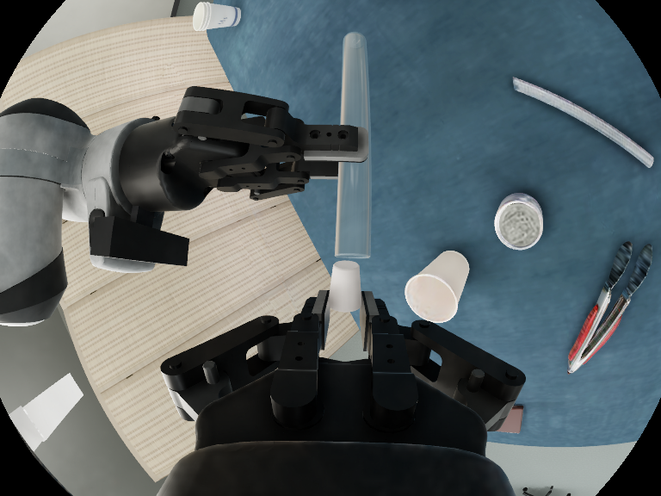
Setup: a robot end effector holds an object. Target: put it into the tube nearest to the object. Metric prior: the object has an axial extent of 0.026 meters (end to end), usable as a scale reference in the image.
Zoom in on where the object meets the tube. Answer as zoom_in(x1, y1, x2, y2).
zoom_in(290, 230, 390, 330)
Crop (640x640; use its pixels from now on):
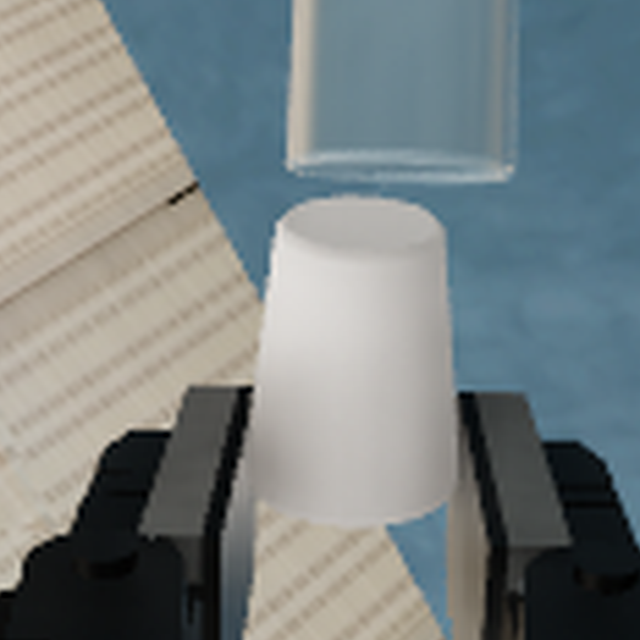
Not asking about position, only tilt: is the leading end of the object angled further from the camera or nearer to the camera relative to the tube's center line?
nearer
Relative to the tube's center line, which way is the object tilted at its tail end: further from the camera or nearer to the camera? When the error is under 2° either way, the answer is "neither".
further
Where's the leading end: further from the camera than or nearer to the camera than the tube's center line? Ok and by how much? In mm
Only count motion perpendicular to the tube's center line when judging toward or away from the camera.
Unclear from this view: probably between 13 mm nearer and 11 mm further. A closer look or another angle would help.
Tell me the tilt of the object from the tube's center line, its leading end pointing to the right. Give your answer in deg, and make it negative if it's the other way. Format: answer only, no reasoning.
0
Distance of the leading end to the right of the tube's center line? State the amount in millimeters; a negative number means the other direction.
-3
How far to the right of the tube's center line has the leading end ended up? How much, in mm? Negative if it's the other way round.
-3
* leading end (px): (360, 222)
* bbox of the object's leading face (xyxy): [275, 193, 445, 253]
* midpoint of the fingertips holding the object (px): (352, 507)
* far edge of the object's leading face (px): (362, 194)
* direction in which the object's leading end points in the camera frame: [0.01, -0.96, -0.28]
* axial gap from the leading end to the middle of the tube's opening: 5 mm
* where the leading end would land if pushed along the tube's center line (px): (362, 171)
